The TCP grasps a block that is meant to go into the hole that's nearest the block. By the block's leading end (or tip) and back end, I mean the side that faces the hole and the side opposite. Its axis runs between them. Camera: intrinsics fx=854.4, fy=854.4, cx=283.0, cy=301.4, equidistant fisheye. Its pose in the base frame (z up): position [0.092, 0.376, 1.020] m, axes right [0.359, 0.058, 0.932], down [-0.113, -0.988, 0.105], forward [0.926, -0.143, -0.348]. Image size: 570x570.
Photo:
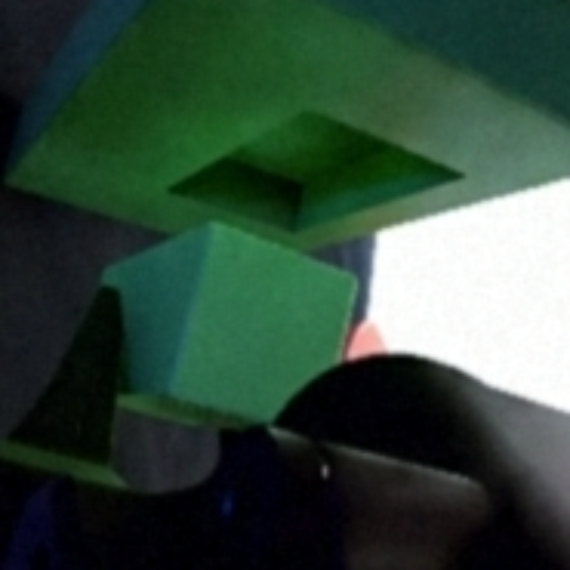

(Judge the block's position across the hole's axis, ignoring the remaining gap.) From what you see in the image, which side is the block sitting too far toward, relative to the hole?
The left
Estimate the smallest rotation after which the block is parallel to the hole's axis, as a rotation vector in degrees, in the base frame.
[-2, 1, 2]
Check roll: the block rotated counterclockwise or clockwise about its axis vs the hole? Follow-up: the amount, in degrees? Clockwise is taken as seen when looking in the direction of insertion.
0°
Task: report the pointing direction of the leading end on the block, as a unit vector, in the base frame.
[0.39, 0.92, 0.04]
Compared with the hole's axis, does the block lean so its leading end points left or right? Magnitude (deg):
Right, 3°
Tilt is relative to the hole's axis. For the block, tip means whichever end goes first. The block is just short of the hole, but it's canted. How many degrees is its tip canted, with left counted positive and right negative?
-3°
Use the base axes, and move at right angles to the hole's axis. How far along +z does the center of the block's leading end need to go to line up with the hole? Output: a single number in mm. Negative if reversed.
11.6
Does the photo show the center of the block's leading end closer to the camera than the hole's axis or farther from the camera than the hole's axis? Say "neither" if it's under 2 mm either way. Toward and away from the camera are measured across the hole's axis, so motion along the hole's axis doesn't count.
neither
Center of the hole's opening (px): (298, 183)
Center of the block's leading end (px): (215, 270)
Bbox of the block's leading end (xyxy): [104, 219, 360, 305]
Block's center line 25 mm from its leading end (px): (183, 394)
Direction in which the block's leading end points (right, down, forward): [0.23, -0.95, 0.22]
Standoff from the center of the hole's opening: 21.1 mm
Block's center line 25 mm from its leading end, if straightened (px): (190, 396)
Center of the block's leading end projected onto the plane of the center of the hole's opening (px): (236, 170)
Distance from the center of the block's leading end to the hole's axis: 12.8 mm
